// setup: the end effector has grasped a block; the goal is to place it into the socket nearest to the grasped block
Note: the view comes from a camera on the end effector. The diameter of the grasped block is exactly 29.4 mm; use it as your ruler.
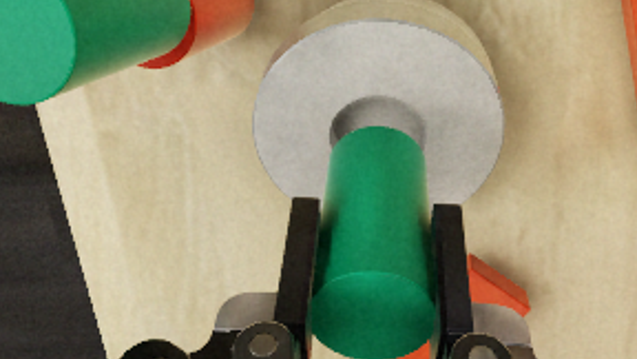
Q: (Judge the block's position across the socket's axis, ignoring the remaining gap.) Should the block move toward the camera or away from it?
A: away
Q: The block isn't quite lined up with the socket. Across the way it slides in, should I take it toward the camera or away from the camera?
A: away
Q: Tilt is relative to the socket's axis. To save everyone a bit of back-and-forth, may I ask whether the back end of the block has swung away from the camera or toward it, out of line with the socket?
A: Toward
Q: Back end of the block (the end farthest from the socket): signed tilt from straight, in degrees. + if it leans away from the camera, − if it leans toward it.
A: -2°
